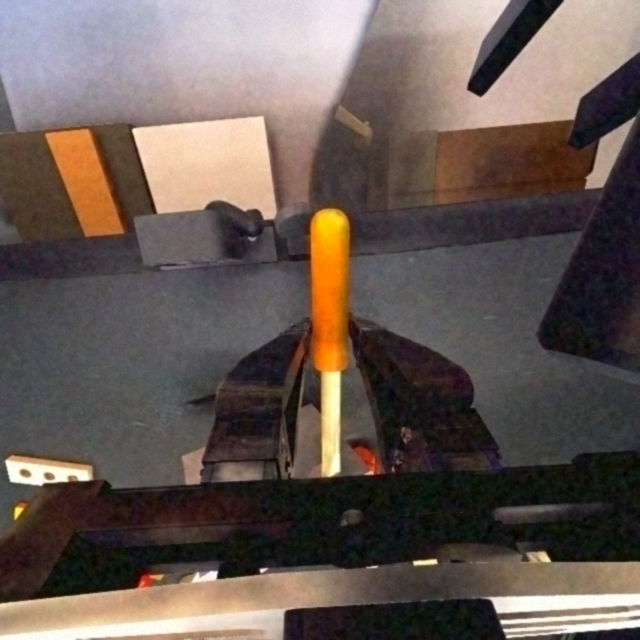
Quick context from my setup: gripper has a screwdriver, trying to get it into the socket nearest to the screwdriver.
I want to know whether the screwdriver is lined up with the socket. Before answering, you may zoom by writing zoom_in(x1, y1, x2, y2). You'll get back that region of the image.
zoom_in(300, 400, 410, 510)
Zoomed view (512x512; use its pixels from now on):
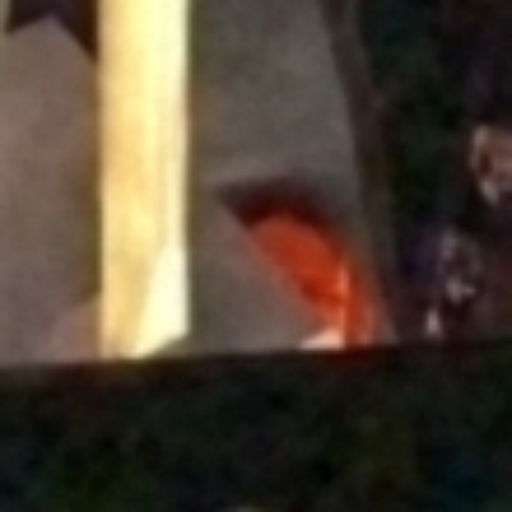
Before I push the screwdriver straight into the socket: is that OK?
No. Tilt the screwdriver's tail end 6.6 degrees nearer to the camera, pivoting on its leading end. Shift the screwdriver 5.3 mm to the left and 3.0 mm further from the camera. Then guide it straight in.
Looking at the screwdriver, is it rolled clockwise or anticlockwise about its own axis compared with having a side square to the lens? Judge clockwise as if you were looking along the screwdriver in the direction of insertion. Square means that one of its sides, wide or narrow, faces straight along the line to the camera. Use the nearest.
anticlockwise
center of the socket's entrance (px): [106, 332]
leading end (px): [144, 347]
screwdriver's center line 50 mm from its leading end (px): [143, 26]
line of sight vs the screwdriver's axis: 44.9 degrees
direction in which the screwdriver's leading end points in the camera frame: [0.01, 0.97, 0.25]
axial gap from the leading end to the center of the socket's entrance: 1.1 mm
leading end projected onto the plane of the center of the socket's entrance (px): [144, 352]
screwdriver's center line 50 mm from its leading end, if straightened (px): [143, 55]
